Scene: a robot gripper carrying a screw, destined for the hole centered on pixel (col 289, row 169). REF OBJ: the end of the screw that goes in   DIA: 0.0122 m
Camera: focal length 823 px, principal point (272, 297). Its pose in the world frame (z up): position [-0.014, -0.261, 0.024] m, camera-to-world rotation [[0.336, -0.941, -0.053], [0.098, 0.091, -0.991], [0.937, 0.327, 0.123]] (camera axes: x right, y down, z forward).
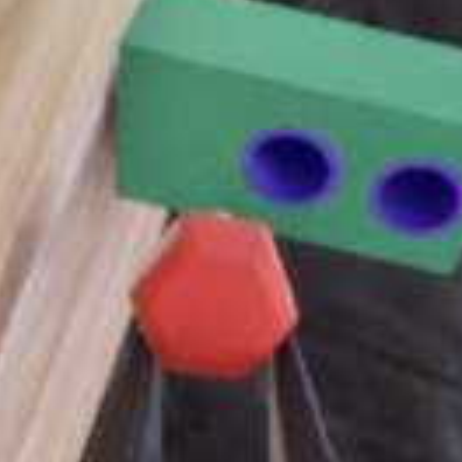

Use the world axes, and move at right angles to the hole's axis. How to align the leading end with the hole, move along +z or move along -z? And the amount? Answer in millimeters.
10.7 mm +z
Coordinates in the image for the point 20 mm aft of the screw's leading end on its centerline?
(212, 277)
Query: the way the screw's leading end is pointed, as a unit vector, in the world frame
[0.29, -0.95, -0.09]
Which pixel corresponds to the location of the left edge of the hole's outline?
(250, 158)
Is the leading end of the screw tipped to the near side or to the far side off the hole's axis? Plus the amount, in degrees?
27 deg to the far side
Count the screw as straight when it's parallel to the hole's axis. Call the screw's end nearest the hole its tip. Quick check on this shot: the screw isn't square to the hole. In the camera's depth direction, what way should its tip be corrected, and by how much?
Toward the camera, 27°
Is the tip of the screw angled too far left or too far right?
Too far left
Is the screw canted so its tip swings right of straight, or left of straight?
Left
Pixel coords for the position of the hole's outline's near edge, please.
(299, 137)
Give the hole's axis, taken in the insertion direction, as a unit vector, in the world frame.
[0.70, -0.71, 0.00]
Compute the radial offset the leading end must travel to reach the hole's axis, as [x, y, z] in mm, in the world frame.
[3.3, 3.3, 10.7]
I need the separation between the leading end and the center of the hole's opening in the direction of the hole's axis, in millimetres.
22.2
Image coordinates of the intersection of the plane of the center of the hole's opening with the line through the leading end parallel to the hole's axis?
(234, 167)
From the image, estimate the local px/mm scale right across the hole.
4.8
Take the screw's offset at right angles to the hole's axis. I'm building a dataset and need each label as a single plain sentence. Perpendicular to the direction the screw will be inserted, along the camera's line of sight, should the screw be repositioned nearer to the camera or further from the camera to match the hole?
It should be repositioned nearer to the camera.
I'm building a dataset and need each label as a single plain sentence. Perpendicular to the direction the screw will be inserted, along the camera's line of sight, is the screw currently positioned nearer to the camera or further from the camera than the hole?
It is positioned further from the camera.
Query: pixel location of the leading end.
(211, 239)
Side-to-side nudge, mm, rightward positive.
11.1 mm
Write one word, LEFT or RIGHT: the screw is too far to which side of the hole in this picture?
LEFT
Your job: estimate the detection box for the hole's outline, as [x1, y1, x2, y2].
[249, 136, 329, 200]
